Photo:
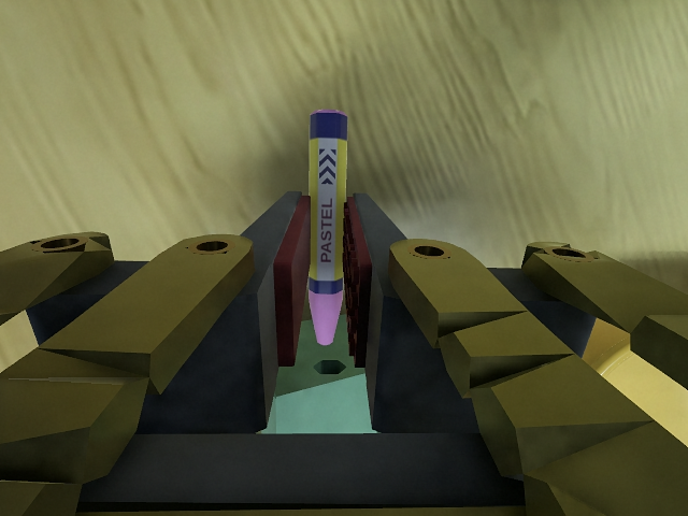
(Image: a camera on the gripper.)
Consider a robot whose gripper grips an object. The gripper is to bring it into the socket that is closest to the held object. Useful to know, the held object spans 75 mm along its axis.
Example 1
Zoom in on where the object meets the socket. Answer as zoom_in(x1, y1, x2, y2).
zoom_in(240, 210, 450, 420)
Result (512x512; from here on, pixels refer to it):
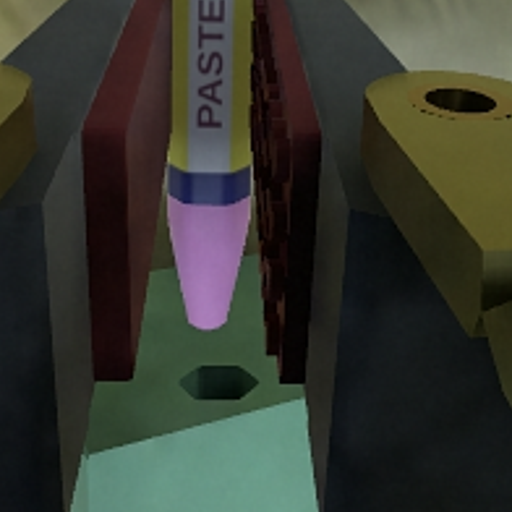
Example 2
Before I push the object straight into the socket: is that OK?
No. Swing the object's tail end 3.0° further from the camera, pivoting on its leading end. Shift the object 1.7 mm to the right and 7.0 mm further from the camera. Then push it straight in.
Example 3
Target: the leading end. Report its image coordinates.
(207, 324)
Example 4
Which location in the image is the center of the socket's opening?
(218, 382)
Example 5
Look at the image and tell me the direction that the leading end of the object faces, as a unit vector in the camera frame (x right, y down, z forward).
[-0.03, 0.98, 0.21]
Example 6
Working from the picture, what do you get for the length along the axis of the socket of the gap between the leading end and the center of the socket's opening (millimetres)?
12.4
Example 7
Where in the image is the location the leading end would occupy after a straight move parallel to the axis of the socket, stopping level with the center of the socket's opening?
(206, 405)
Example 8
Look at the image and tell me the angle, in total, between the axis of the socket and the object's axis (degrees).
3.1
